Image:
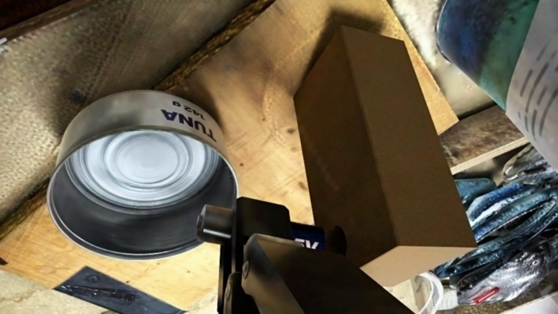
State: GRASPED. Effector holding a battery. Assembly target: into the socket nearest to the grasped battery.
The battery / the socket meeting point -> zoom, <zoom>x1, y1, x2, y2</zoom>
<zoom>220, 114, 420, 314</zoom>
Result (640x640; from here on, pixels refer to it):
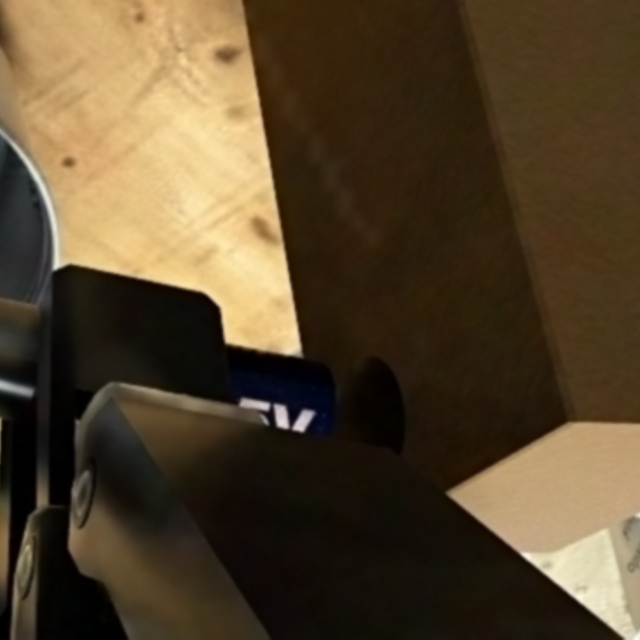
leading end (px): [315, 416]
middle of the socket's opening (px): [369, 421]
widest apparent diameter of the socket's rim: 132 px
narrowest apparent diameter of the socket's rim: 67 px
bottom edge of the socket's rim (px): [369, 488]
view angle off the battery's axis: 67 degrees
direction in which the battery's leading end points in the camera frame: [0.94, 0.22, 0.27]
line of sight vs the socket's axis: 59 degrees
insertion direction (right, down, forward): [0.92, 0.10, 0.39]
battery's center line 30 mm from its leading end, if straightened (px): [95, 411]
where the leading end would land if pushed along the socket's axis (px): [348, 417]

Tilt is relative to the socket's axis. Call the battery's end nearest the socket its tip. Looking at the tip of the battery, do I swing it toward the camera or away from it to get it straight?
Away

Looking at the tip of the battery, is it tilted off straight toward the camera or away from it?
Toward

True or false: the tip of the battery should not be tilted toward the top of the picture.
False

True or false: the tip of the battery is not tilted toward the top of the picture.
True

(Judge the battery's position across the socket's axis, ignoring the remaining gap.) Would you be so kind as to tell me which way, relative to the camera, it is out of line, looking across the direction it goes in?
Away from the camera
